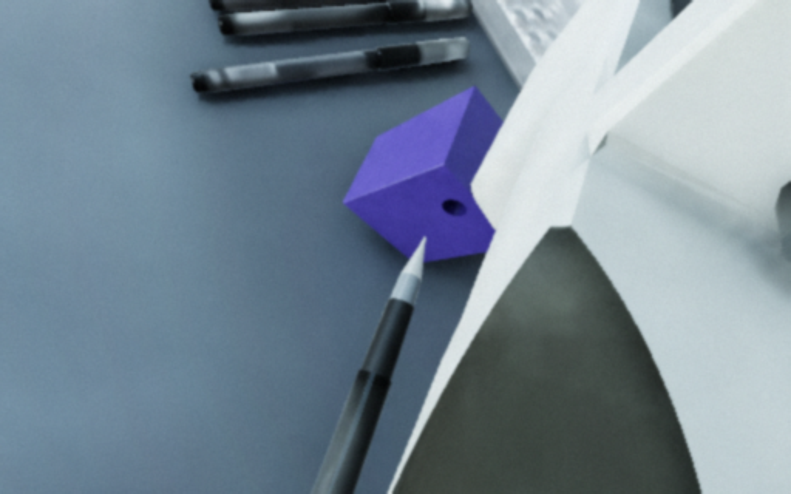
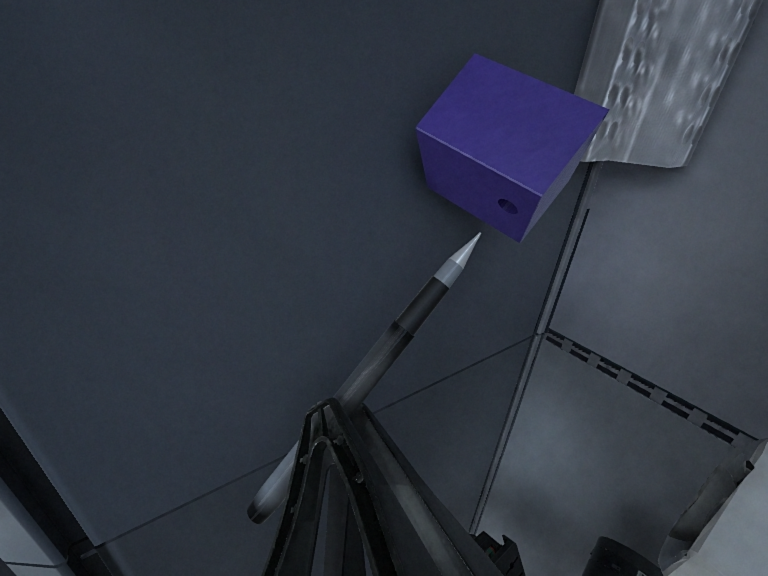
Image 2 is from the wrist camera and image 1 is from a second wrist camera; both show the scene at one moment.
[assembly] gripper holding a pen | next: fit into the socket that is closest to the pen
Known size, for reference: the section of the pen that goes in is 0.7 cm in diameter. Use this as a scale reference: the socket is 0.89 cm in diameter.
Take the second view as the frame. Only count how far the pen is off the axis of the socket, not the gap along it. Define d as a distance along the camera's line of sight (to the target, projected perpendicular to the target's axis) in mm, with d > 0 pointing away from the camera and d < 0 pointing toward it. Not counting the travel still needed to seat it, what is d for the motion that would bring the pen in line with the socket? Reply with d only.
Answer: 6

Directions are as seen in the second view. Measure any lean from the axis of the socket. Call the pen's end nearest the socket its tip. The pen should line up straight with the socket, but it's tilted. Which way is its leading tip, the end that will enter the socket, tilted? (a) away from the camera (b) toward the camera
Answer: b
